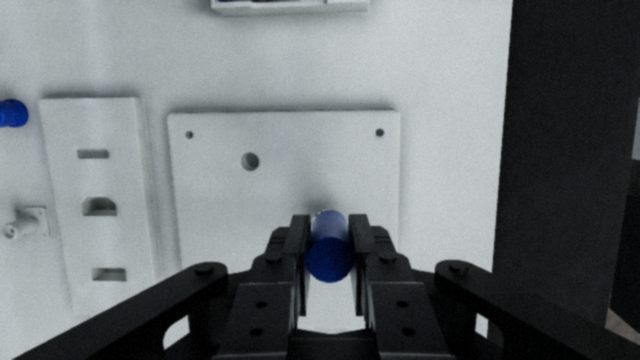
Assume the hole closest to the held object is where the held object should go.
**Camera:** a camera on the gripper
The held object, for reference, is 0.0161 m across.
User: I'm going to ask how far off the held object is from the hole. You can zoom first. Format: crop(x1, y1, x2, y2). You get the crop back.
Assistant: crop(260, 180, 420, 340)
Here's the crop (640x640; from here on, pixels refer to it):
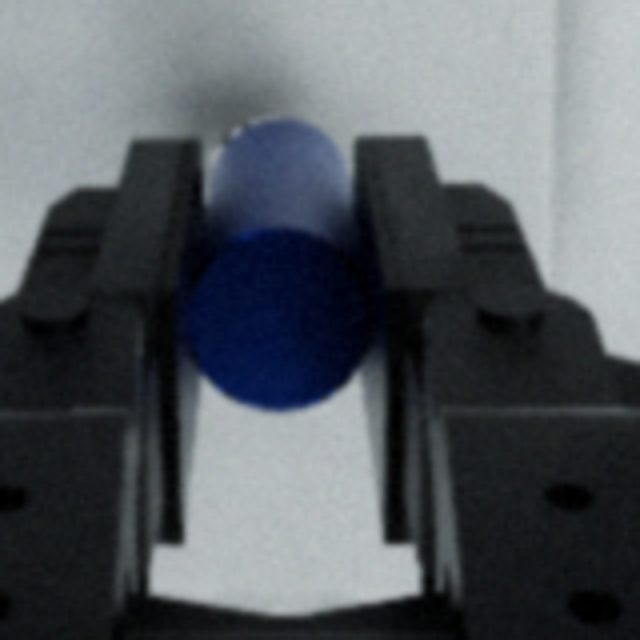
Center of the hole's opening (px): (277, 186)
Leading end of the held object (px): (281, 186)
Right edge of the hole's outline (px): (347, 201)
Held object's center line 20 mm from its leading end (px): (280, 231)
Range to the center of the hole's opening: 19.5 cm
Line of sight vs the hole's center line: 19.2°
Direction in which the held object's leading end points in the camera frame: [0.03, -0.12, 0.99]
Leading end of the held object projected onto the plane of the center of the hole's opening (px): (286, 159)

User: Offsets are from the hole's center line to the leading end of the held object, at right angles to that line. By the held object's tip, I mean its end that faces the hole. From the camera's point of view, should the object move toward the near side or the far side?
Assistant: Toward the far side.

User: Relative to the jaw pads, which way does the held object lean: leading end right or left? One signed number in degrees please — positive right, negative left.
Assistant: +0.7

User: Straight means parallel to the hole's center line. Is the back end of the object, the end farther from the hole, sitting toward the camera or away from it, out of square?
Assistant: Toward the camera

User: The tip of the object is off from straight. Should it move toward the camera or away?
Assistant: toward
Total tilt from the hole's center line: 6.5°
